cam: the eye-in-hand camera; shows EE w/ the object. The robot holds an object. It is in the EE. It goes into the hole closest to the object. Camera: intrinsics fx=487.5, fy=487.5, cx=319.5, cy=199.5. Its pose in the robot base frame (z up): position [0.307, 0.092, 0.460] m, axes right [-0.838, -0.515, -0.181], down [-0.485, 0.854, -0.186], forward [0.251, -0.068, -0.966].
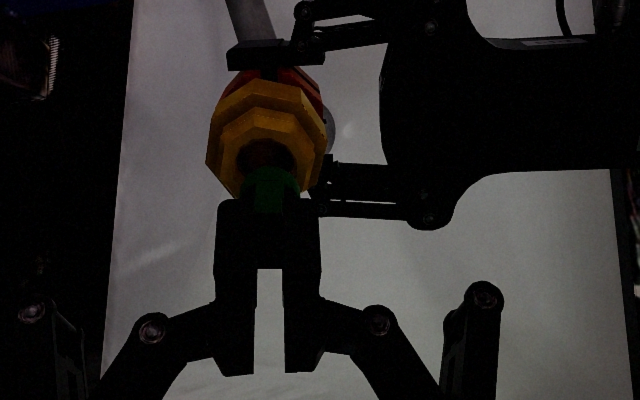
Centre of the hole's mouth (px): (264,168)
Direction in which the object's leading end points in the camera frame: [-0.08, -0.46, 0.88]
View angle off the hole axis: 25°
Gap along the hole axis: 7.7 mm
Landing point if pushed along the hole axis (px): (271,177)
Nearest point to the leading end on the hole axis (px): (263,180)
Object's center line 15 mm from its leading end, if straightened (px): (268,216)
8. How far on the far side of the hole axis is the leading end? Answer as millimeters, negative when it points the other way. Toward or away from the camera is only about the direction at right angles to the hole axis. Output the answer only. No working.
2.6
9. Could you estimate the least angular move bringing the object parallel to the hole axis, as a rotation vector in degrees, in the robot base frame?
[-1, 1, -1]
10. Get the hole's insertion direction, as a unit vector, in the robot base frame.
[0.50, -0.43, -0.75]
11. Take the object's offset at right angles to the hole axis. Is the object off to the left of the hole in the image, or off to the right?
It's off to the right.
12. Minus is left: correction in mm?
-2.1 mm
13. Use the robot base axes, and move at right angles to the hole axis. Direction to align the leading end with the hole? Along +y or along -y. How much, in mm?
1.1 mm -y
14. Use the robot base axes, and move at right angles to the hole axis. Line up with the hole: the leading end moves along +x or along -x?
+x
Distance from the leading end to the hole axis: 3.4 mm
